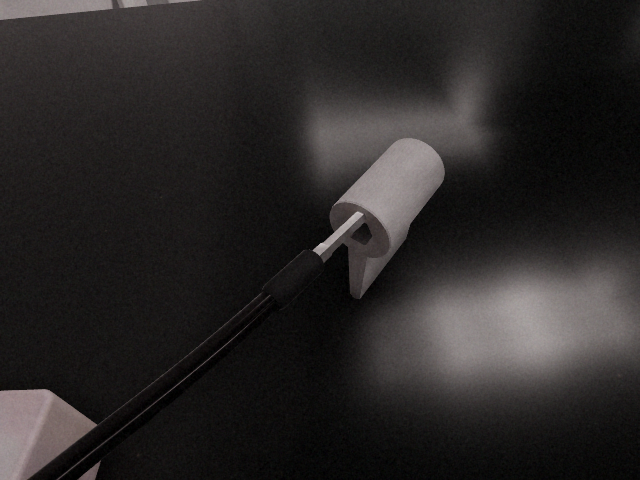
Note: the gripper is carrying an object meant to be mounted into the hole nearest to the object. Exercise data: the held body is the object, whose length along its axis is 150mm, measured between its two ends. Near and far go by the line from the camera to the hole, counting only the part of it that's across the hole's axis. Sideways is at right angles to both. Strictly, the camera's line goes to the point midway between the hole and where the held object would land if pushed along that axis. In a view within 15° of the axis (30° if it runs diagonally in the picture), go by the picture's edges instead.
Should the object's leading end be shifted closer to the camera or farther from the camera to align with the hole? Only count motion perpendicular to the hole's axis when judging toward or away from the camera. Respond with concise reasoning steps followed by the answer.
Leading end at (362, 215), hole at (358, 231)
Gap along the axis ≈ 0.5 mm
Pushed straight in, it lands at (363, 214)
Its miss has a component of 15.9 px closer to the camera
Scale that way ≈ 2.13 px/mm
Offset = 15.9 / 2.13 = 7.5 mm
Answer: Farther
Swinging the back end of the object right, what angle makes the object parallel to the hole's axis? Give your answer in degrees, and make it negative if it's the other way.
+5
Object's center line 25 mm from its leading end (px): (300, 270)
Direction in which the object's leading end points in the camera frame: [0.64, -0.56, 0.52]
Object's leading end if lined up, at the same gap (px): (357, 232)
